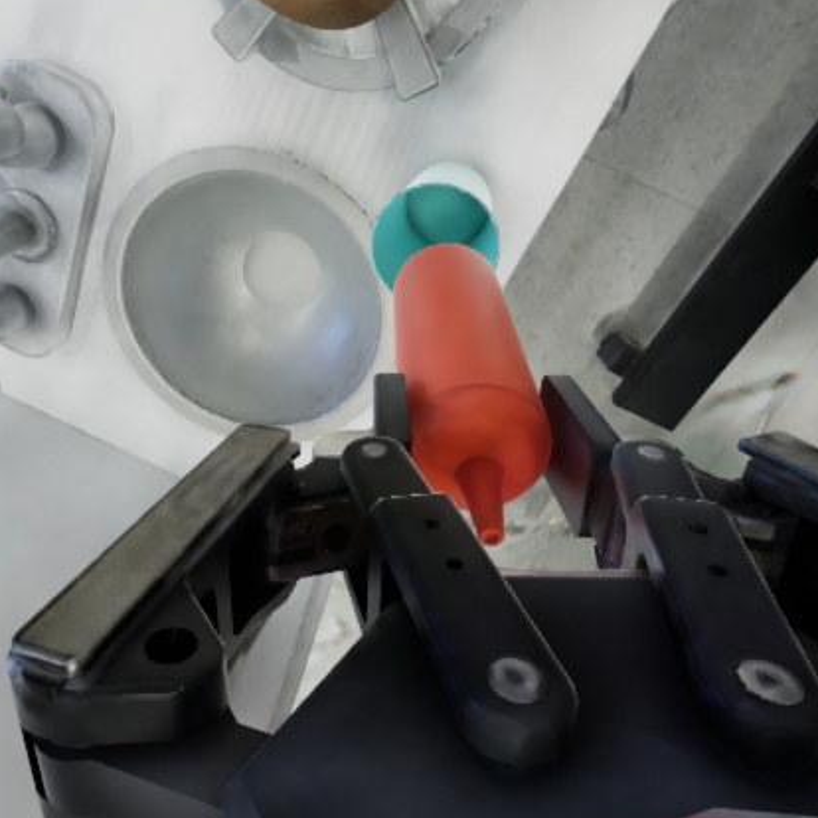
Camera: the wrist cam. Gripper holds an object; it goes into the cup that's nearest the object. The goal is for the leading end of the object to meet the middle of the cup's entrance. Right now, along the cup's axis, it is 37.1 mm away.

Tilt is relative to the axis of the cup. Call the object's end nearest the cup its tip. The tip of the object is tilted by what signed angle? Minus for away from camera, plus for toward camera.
+3°
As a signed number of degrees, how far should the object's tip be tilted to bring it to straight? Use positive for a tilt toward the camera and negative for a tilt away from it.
-3°
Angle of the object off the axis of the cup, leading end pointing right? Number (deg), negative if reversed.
-10
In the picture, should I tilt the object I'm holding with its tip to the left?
No
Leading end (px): (444, 290)
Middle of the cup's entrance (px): (433, 249)
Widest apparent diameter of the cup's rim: 125 px
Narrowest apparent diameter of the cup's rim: 121 px
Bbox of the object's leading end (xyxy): [393, 241, 497, 336]
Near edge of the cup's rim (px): (450, 187)
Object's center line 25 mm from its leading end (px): (451, 326)
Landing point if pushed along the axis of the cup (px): (453, 256)
